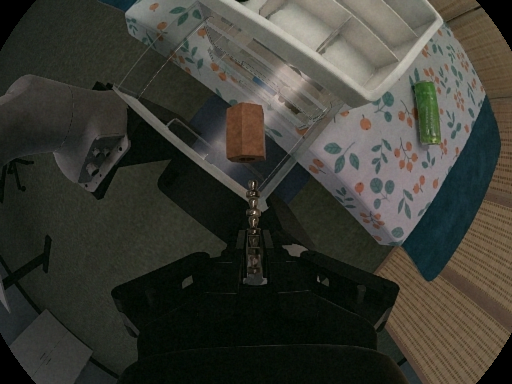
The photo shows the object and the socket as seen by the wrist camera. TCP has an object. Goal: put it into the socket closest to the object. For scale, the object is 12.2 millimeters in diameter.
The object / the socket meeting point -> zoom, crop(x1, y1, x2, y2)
crop(180, 140, 290, 250)
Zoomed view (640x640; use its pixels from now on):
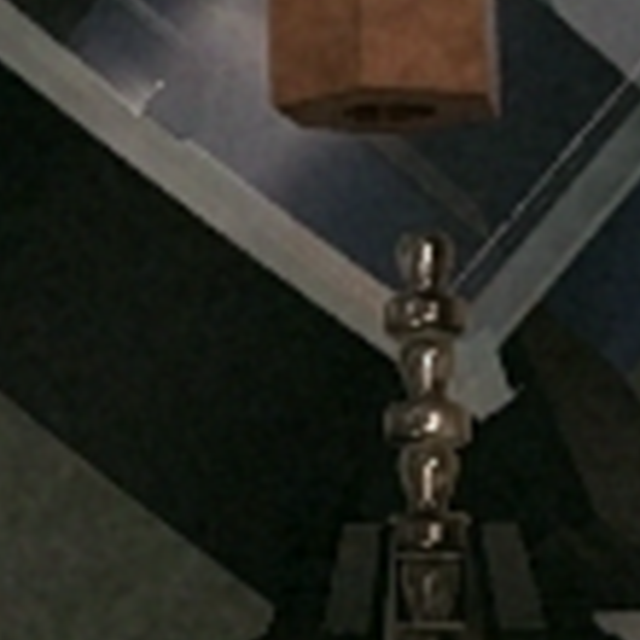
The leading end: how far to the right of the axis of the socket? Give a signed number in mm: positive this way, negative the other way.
4.8
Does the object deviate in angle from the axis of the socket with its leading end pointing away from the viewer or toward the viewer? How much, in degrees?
away, 13 deg
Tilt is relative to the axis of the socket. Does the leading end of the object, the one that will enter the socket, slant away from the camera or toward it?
away
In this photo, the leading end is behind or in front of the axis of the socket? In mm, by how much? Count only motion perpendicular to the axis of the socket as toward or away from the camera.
Unclear from this view: probably between 8.0 mm in front and 10.0 mm behind. A closer look or another angle would help.
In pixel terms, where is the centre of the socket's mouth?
[388, 112]
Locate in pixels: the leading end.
[424, 235]
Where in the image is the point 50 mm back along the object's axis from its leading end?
[430, 580]
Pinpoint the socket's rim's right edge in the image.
[436, 110]
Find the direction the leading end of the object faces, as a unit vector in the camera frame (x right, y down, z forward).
[-0.02, -0.97, 0.26]
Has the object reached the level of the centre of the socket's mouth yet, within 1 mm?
no
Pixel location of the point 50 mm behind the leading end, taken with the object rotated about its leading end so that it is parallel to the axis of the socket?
[434, 574]
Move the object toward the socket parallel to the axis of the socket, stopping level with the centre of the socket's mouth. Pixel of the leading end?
[420, 106]
